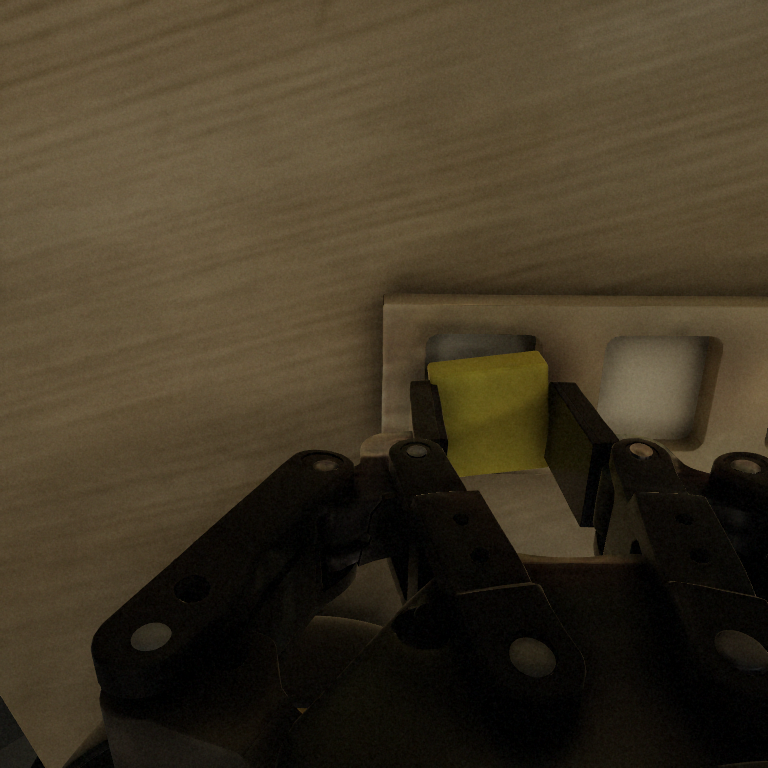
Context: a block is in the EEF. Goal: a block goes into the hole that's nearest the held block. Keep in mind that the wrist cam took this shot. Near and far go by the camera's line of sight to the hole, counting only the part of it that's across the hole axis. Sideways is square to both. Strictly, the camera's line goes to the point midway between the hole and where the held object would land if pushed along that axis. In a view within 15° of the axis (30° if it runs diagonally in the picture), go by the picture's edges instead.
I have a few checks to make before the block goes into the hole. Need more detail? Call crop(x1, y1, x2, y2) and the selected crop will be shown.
crop(370, 300, 580, 510)
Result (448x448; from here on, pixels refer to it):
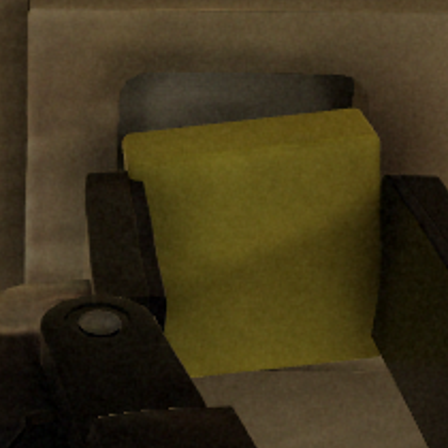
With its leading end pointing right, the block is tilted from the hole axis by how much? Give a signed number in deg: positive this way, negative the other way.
-0.4
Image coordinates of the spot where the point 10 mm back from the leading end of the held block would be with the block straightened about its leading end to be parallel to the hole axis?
(258, 259)
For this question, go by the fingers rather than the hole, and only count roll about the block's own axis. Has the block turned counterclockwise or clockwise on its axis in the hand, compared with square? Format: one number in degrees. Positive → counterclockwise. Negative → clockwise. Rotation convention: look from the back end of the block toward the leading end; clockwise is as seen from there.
+7.1
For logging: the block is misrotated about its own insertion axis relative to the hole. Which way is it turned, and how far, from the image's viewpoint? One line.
counterclockwise 7.5 degrees
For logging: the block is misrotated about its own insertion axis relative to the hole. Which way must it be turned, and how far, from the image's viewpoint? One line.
clockwise 7.5 degrees
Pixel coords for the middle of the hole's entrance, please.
(236, 199)
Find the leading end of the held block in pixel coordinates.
(246, 228)
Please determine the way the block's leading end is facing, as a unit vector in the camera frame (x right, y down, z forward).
[-0.02, -0.39, 0.92]
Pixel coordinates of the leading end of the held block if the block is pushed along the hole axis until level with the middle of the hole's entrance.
(237, 202)
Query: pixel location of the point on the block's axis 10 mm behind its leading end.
(259, 262)
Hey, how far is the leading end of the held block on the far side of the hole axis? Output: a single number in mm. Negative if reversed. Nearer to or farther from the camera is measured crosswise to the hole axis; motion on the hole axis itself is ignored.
+0.3
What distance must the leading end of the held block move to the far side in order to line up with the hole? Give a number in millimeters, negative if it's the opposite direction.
-0.3
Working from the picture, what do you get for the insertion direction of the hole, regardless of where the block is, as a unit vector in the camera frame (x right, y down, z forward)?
[0.01, -0.35, 0.94]
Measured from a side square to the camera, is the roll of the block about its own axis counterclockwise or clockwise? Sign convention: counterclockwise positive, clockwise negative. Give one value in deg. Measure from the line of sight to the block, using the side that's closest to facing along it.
-15.7
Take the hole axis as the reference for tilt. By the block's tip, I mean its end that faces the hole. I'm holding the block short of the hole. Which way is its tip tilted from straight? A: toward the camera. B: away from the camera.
A
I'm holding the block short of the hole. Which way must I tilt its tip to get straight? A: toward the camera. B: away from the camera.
B
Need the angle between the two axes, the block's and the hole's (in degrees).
2.9°
